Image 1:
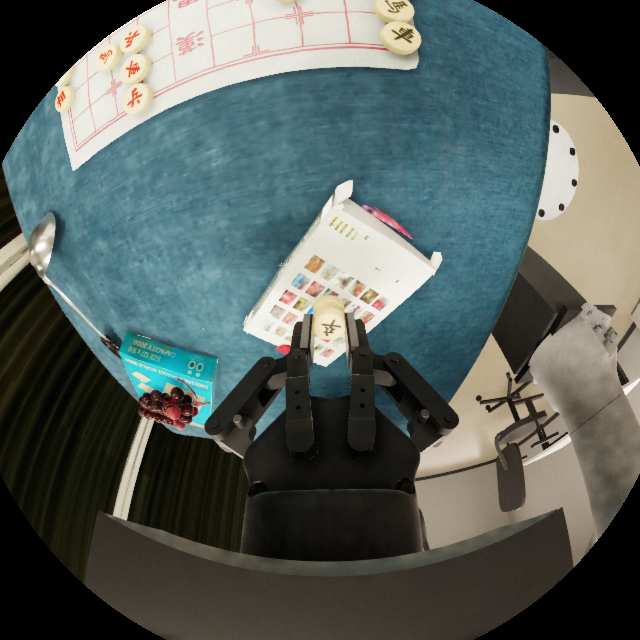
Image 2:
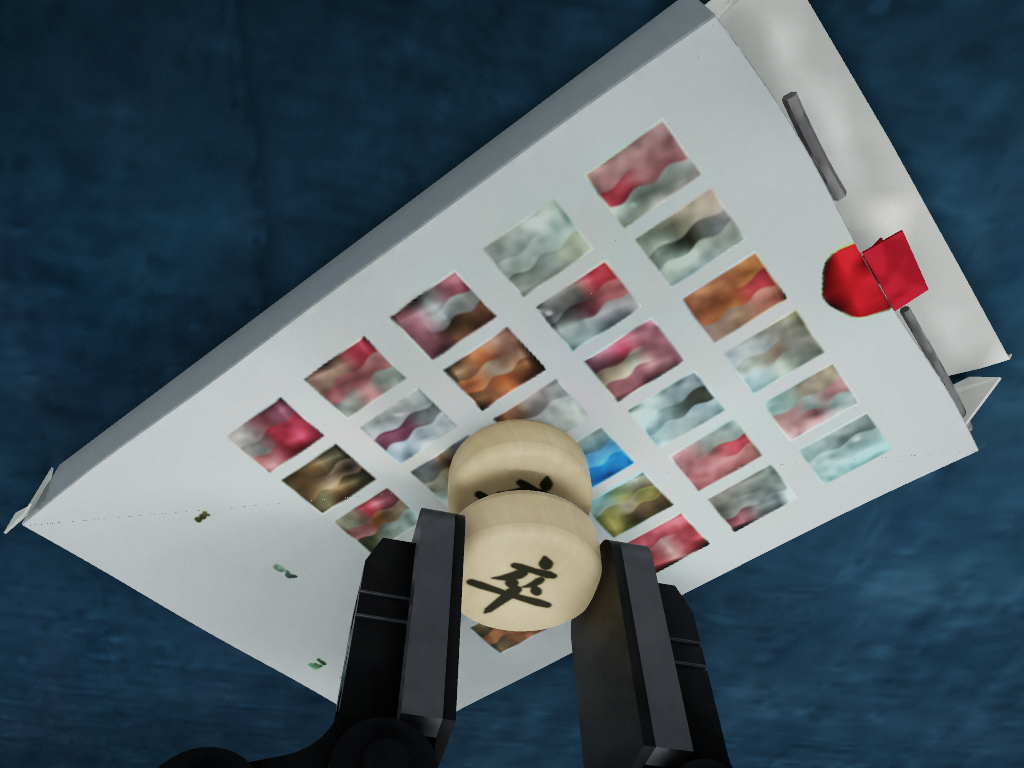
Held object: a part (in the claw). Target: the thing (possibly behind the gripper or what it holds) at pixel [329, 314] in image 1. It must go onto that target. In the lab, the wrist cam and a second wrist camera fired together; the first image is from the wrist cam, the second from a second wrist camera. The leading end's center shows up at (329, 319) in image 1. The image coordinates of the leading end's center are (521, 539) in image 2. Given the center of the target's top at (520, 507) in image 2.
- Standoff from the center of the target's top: 7.4 mm
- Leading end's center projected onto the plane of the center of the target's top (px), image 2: (519, 509)
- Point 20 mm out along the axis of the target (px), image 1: (329, 331)
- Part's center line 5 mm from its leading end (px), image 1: (329, 323)

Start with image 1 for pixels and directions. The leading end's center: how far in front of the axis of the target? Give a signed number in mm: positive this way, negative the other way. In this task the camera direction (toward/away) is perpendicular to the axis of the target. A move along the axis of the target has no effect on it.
0.5
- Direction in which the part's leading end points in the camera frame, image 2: [-0.01, -0.62, 0.78]

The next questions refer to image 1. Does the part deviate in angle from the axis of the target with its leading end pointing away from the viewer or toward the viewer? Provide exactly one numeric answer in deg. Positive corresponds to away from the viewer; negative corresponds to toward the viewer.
5

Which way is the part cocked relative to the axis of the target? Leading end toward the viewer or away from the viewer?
Away
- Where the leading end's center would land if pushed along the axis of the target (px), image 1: (328, 313)
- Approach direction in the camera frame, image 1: [0.01, -0.67, 0.74]
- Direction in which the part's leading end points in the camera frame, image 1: [0.02, -0.60, 0.80]
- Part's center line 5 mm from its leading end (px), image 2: (522, 562)
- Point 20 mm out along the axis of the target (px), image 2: (525, 594)
